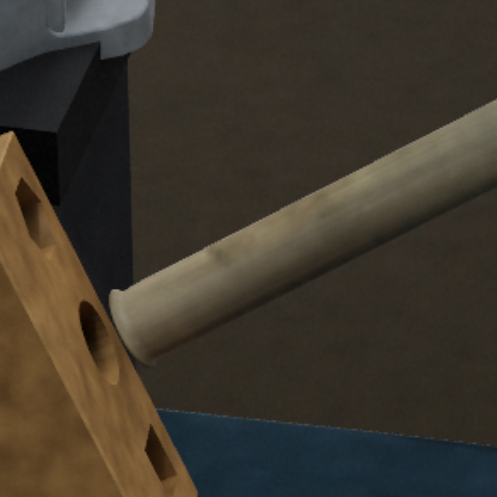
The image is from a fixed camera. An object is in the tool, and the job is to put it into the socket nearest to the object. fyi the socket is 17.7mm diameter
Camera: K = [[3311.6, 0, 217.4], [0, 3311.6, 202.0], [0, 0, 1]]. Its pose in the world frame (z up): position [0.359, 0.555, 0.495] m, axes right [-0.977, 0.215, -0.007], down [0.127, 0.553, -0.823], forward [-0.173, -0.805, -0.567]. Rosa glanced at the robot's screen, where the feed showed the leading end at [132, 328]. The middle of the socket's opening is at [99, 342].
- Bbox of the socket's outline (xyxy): [79, 300, 119, 384]
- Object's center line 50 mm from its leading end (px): [354, 217]
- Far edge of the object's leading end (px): [145, 323]
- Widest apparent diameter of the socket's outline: 90 px
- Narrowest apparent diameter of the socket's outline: 24 px
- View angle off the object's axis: 71 degrees
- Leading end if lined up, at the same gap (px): [131, 329]
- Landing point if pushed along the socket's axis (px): [99, 341]
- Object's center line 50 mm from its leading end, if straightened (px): [366, 235]

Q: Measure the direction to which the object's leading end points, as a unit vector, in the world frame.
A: [0.84, -0.17, -0.52]

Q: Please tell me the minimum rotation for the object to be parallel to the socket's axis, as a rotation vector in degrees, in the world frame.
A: [-1, -6, 0]

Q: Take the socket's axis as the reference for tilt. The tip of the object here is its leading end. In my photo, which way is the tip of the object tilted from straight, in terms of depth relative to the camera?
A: Away from the camera

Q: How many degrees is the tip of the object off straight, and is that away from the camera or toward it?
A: 4°, away from the camera

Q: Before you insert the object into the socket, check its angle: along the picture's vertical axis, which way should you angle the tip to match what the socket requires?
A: Up

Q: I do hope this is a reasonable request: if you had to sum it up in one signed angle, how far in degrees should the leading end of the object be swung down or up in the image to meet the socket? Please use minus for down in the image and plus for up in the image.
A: +5°

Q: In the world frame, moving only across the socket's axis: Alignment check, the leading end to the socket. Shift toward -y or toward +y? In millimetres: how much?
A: +y, 1 mm

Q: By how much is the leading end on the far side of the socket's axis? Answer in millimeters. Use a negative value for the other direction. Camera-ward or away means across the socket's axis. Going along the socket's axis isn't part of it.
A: +1
